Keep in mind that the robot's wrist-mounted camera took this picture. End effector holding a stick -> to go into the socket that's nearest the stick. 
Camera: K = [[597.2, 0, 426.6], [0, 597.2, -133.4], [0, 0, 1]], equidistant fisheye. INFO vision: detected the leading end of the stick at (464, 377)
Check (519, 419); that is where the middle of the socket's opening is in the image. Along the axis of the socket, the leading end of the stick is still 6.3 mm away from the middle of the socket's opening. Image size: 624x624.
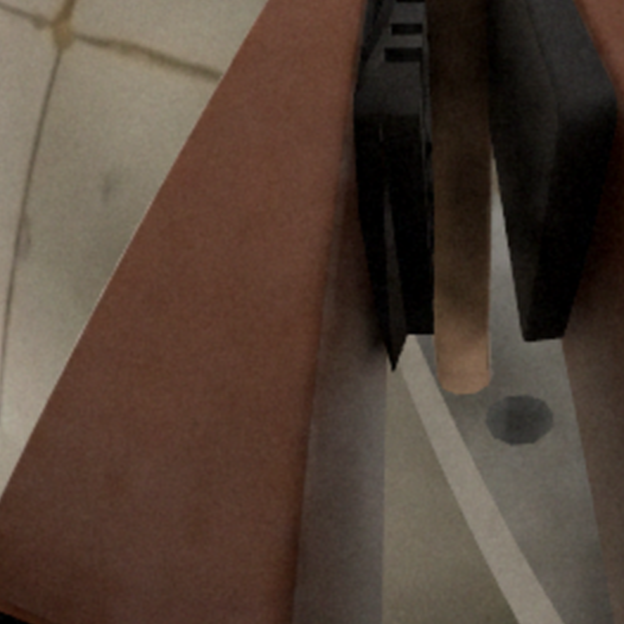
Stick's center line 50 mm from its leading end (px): (454, 26)
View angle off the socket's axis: 33 deg
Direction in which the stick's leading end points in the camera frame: [0.04, 0.99, -0.09]
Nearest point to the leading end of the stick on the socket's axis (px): (522, 395)
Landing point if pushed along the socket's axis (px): (464, 401)
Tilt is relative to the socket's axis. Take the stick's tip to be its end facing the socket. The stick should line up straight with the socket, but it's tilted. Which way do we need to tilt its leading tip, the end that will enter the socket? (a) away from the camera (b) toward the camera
a
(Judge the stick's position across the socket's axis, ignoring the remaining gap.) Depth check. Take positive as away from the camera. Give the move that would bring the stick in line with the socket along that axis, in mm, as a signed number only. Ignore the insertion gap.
-3.2
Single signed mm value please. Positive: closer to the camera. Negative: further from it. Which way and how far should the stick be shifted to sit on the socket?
3.2
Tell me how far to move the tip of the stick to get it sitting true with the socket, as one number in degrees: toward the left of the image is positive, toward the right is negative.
2°
